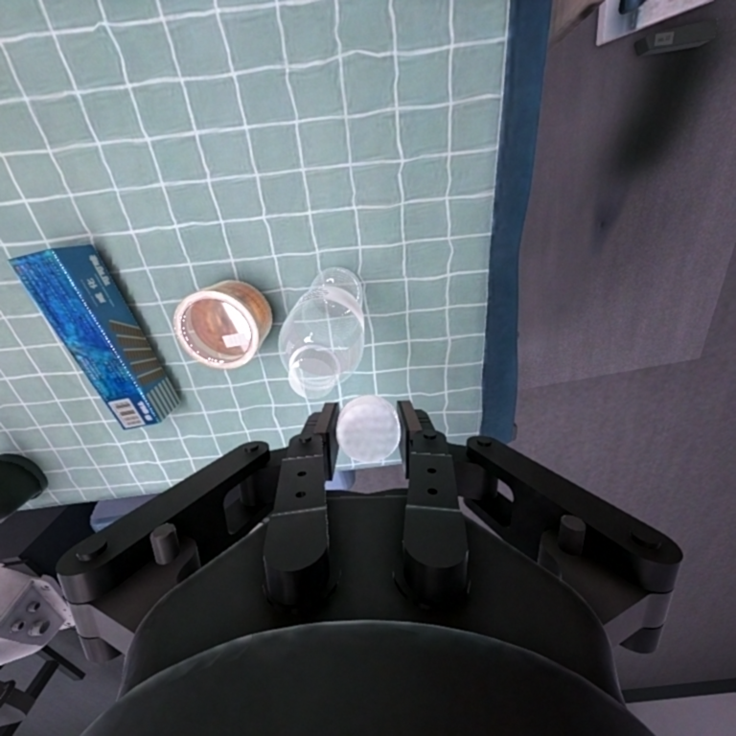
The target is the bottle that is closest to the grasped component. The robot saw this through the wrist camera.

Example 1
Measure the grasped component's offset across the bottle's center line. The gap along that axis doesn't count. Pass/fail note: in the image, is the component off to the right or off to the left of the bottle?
Off to the right
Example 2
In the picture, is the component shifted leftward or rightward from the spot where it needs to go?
It's shifted rightward.
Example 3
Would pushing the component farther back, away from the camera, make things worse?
Yes
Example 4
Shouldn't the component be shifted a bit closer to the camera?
Yes
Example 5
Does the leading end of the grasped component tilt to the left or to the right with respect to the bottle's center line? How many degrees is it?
2 deg right
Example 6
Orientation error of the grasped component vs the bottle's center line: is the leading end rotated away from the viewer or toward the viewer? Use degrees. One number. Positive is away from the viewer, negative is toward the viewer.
13
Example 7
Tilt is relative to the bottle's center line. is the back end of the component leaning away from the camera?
no
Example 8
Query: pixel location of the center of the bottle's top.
[311, 379]
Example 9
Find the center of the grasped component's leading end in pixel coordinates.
[368, 422]
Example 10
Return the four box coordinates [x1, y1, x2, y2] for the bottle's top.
[288, 358, 335, 399]
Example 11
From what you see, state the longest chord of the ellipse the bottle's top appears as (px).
47
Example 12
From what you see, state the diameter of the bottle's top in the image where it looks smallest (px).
40
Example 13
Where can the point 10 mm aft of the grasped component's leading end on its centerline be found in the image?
[368, 431]
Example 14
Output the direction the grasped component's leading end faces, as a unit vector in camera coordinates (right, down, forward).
[-0.01, -0.23, 0.97]
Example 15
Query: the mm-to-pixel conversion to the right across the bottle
1.8
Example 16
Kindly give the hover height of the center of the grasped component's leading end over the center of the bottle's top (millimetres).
26
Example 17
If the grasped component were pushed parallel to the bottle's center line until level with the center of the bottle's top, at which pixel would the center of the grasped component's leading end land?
[367, 395]
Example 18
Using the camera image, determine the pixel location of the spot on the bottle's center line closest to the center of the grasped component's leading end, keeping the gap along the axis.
[304, 404]
